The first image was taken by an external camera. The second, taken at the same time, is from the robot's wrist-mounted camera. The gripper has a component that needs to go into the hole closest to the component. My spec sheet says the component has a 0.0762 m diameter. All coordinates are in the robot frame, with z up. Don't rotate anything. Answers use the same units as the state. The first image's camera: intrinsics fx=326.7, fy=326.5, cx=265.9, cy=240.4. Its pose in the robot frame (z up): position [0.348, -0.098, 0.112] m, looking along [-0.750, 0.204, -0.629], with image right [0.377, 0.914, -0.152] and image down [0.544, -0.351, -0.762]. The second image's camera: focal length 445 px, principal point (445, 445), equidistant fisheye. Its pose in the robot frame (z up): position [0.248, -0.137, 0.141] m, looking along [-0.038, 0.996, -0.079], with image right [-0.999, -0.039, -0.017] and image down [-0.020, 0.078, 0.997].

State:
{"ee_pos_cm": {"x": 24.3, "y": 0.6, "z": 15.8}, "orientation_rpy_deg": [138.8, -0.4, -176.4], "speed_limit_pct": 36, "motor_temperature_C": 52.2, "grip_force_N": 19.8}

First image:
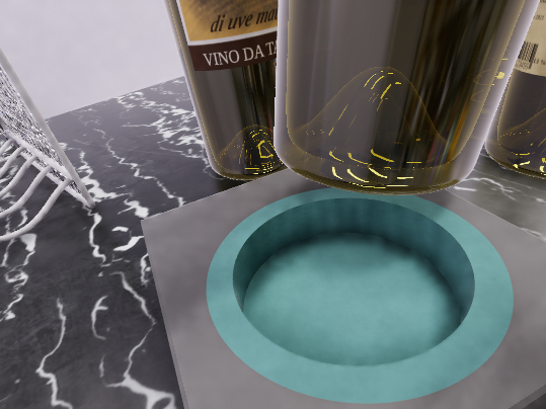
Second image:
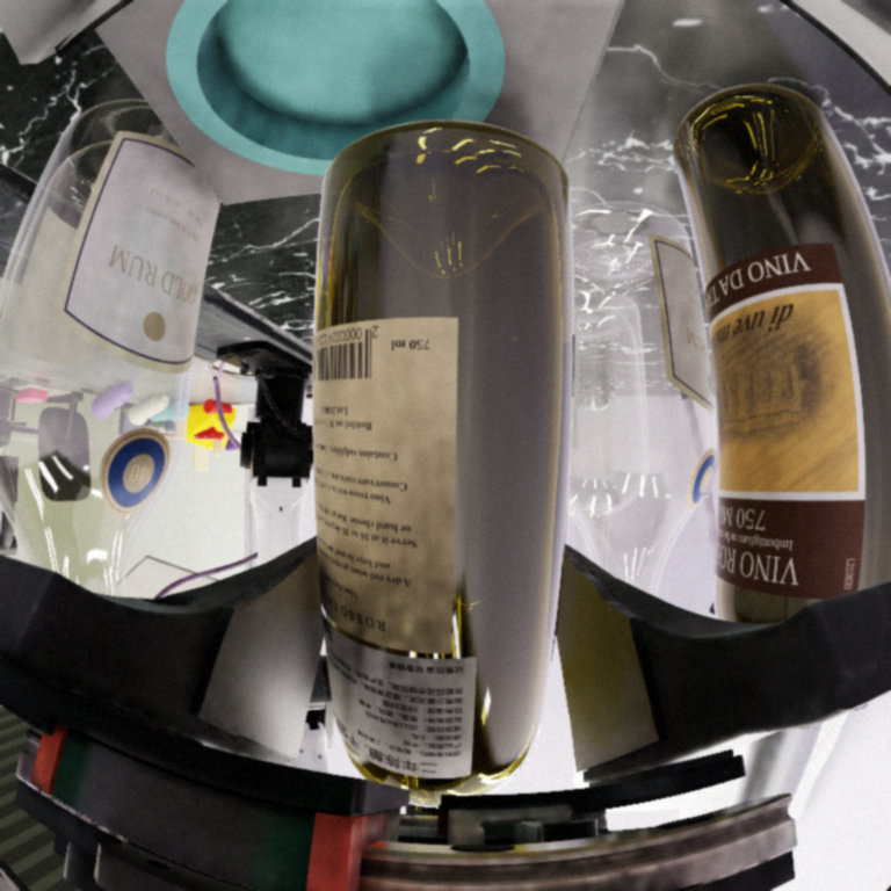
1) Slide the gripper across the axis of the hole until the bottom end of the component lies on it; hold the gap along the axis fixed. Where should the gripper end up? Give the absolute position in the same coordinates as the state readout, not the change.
{"x": 27.7, "y": -2.6, "z": 15.8}
